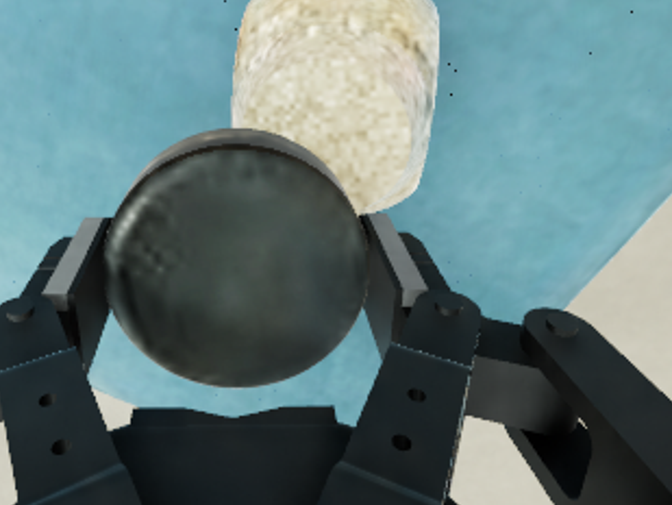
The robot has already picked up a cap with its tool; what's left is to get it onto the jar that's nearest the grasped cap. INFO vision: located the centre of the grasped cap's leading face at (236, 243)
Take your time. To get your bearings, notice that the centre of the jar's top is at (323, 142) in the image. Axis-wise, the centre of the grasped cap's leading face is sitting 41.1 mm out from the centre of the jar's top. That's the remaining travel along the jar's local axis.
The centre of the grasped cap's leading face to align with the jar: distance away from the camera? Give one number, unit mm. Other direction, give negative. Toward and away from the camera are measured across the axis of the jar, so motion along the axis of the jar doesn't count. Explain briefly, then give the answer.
Leading end at (236, 243), jar at (323, 142)
Gap along the axis ≈ 41.1 mm
Pushed straight on, it lands at (262, 177)
Its miss has a component of 52.0 px farther from the camera
Scale that way ≈ 2.73 px/mm
Offset = 52.0 / 2.73 = 19.0 mm
=> -19.0
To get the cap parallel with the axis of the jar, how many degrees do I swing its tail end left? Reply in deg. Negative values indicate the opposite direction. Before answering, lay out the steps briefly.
Leading end at (236, 243)
10 mm back along its center line: (236, 260)
If it were straight, that would be at (228, 264)
The difference has a component of 6.5 px right
At about 3.88 px/mm, that's 6.5 / 3.88 = 1.7 mm
Its tail end leans asin(1.7 / 10) = 10° that way, so its leading end points left
=> +10
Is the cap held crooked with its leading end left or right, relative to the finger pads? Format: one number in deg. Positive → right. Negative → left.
0
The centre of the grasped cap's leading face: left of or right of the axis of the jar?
left
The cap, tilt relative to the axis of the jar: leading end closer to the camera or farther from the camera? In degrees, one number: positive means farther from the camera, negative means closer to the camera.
+11
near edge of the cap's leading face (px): (265, 130)
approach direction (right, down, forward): [0.21, -0.41, 0.89]
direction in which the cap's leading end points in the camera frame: [0.00, -0.28, 0.96]
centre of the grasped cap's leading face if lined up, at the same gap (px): (311, 203)
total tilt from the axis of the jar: 15°
